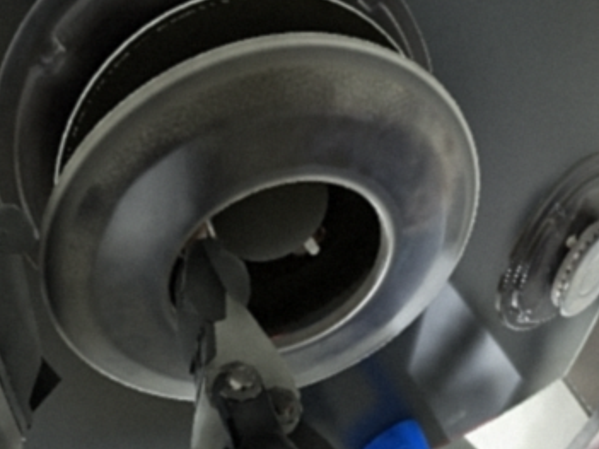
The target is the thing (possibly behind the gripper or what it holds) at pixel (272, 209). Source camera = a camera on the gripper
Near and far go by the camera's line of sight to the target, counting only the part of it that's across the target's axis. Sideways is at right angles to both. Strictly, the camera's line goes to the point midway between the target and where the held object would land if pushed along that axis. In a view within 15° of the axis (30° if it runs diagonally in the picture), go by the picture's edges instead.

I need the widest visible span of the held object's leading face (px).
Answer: 455
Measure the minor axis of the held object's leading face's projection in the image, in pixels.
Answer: 340
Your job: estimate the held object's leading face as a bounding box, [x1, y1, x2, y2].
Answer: [37, 31, 474, 396]
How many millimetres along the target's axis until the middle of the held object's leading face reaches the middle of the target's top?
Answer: 20.3 mm
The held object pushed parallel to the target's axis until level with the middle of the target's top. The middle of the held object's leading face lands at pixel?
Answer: [258, 231]
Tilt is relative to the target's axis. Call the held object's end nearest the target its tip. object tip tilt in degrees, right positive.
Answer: 5
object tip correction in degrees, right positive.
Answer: -5
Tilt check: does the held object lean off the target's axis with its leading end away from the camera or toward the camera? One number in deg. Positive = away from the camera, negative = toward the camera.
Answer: -4
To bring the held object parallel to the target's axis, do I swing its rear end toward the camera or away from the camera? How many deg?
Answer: 4° toward
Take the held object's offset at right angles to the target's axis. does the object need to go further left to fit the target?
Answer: no
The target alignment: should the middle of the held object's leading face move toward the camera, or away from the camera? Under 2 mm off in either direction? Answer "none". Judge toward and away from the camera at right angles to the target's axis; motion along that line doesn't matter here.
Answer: Toward
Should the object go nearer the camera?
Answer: Yes
